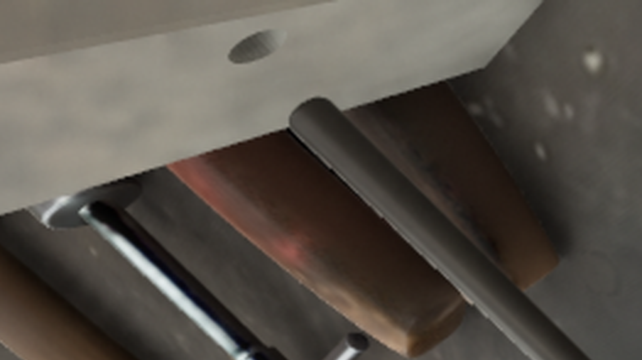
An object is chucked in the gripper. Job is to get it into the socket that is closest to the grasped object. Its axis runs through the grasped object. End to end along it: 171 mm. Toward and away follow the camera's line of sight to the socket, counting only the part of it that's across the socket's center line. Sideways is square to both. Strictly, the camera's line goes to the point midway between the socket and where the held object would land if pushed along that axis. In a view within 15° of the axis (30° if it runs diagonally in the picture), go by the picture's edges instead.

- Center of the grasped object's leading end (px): [305, 109]
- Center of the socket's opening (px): [258, 46]
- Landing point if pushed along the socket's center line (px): [242, 34]
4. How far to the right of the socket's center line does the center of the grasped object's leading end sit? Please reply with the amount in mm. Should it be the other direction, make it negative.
-0.4
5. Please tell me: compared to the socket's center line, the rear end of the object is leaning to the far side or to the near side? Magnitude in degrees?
Near side, 6°
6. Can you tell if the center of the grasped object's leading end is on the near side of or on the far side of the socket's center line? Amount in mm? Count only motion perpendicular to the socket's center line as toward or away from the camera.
Near side, 4.0 mm
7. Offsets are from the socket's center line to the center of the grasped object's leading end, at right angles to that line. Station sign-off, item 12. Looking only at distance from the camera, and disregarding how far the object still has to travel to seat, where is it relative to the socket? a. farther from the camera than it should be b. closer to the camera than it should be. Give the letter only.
b
